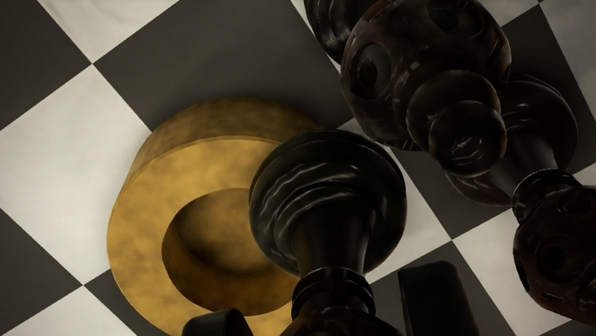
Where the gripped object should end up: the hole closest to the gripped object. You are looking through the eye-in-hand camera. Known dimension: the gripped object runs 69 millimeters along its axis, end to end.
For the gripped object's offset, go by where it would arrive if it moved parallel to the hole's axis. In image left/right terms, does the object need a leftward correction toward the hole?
Yes

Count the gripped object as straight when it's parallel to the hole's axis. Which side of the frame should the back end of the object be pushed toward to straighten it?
Right

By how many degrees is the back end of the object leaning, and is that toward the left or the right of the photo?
1.7°, toward the left.

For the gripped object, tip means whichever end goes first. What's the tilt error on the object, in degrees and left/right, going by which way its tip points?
1.7° right

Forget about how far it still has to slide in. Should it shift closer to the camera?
No

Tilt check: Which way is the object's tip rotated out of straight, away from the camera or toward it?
The tip is rotated 4.3° toward the camera.

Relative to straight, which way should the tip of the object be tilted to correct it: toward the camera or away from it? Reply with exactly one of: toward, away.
away
